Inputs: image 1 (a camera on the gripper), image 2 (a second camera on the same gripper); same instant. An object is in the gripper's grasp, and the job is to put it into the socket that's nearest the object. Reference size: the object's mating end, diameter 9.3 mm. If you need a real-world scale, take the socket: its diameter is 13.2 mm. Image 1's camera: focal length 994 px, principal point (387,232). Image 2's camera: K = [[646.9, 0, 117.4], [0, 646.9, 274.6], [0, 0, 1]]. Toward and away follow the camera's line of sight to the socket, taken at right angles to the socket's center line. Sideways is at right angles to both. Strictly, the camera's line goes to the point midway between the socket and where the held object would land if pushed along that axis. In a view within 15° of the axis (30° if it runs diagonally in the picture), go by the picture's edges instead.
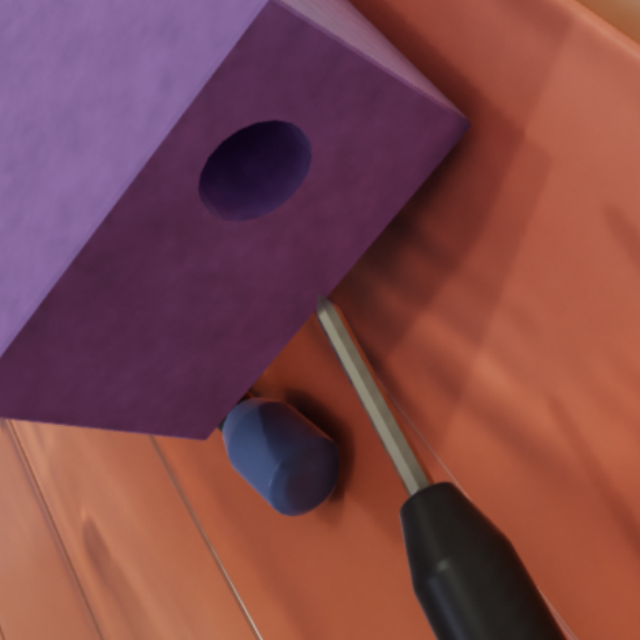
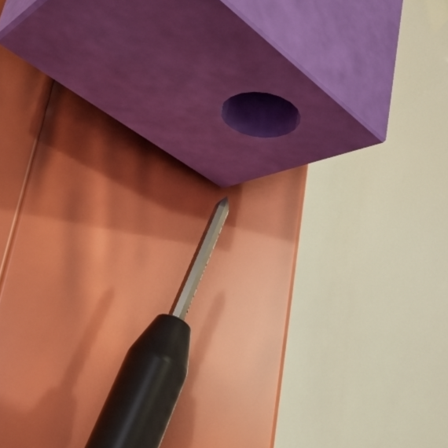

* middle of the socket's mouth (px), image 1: (256,172)
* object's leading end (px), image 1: (317,293)
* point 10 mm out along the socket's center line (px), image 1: (300,231)
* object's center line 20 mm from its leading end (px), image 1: (412,471)
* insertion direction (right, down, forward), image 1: [-0.52, -0.62, 0.58]
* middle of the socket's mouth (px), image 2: (259,116)
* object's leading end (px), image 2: (227,195)
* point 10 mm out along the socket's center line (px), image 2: (249,168)
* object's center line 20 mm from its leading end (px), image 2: (180,307)
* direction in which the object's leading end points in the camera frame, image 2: [0.40, -0.86, 0.32]
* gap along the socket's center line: 16 mm
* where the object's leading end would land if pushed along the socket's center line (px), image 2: (244,109)
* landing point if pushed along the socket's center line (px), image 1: (246,194)
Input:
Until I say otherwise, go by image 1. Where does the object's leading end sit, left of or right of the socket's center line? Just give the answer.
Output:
left
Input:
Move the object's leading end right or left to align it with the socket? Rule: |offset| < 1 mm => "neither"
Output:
right
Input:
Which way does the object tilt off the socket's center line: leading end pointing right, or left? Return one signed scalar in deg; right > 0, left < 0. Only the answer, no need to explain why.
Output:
+7
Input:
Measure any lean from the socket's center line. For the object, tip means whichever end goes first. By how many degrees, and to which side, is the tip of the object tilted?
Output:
7° to the right
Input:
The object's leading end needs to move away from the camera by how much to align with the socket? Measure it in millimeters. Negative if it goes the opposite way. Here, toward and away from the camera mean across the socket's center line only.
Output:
-2
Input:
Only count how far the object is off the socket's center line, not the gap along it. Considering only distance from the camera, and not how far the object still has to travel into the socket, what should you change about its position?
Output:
Move it closer to the camera
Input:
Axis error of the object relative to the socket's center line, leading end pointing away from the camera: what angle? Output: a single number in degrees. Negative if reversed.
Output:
-8
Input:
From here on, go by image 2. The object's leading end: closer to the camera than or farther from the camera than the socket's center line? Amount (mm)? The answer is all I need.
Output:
1 mm closer
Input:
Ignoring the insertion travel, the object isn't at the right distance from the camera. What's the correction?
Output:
Move it farther from the camera.
